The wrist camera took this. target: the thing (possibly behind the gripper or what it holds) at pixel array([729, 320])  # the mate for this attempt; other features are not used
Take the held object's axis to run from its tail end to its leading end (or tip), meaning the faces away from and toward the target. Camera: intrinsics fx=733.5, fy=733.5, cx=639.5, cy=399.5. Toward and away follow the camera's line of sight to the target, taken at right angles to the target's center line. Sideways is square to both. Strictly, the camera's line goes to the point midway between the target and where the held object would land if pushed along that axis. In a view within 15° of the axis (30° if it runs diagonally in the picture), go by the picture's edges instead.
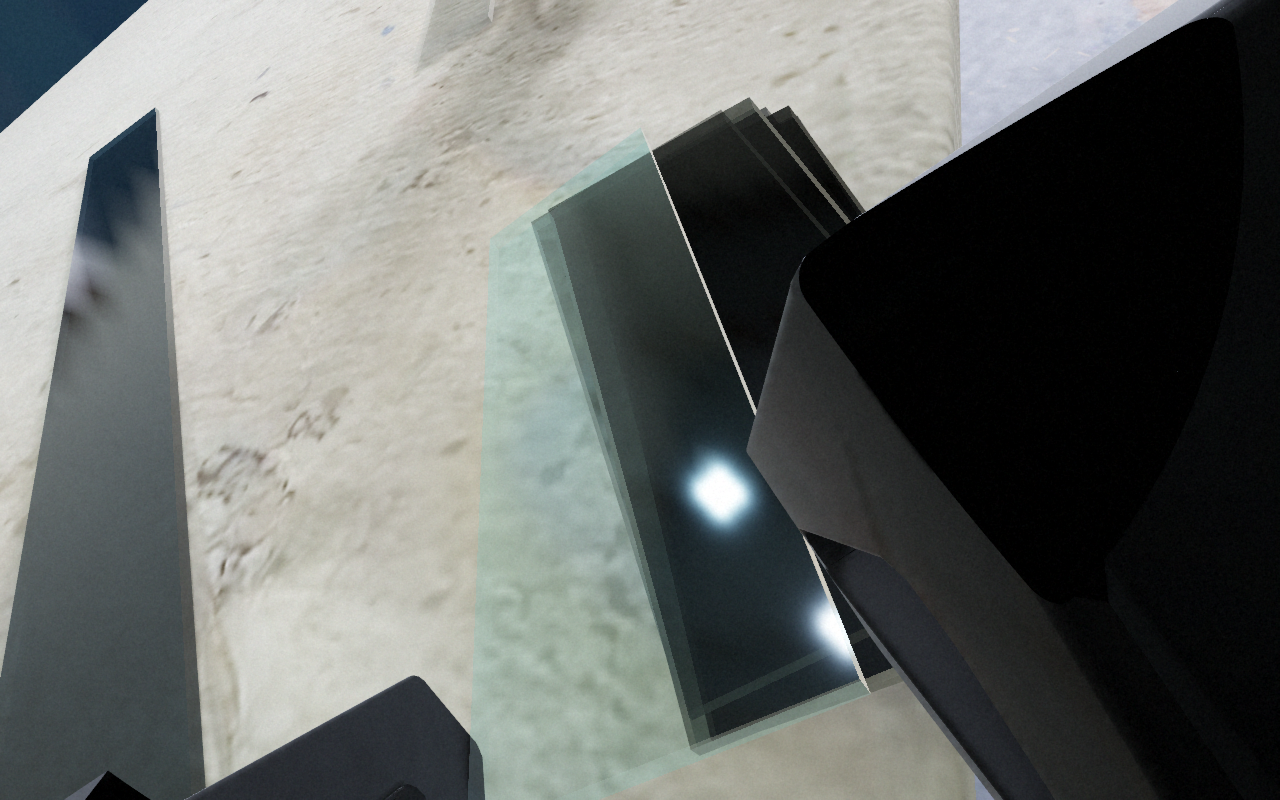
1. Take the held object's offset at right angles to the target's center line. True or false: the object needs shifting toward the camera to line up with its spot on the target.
False
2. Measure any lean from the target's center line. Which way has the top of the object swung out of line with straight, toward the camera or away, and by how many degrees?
Away from the camera, 6.8°
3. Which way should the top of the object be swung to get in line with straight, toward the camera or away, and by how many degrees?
Toward the camera, 6.8°
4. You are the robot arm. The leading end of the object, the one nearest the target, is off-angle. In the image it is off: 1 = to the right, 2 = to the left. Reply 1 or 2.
1
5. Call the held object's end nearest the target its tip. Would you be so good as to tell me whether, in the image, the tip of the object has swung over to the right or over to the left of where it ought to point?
It has swung 1.8° over to the right.
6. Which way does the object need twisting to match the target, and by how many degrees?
Counterclockwise, 2.0°
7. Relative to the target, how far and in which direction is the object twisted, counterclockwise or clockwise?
It's twisted 2.0° clockwise.
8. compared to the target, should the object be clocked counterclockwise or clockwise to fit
counterclockwise
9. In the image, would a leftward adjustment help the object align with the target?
No
